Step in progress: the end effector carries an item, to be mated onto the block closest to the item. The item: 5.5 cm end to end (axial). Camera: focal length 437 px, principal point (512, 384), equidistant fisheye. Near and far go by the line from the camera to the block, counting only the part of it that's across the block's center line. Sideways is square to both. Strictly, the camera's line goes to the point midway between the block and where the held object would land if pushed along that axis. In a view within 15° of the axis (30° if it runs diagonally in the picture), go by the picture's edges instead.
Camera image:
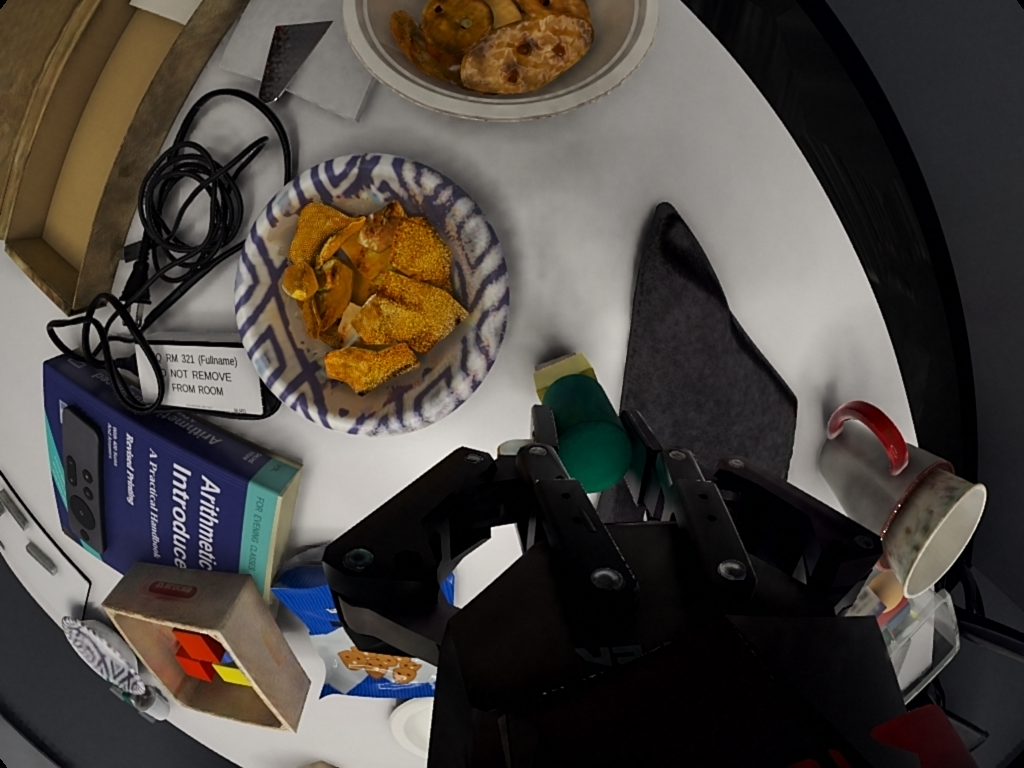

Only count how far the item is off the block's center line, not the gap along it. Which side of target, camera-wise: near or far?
Near.

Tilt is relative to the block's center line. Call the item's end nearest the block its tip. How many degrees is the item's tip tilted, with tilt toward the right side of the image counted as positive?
4°
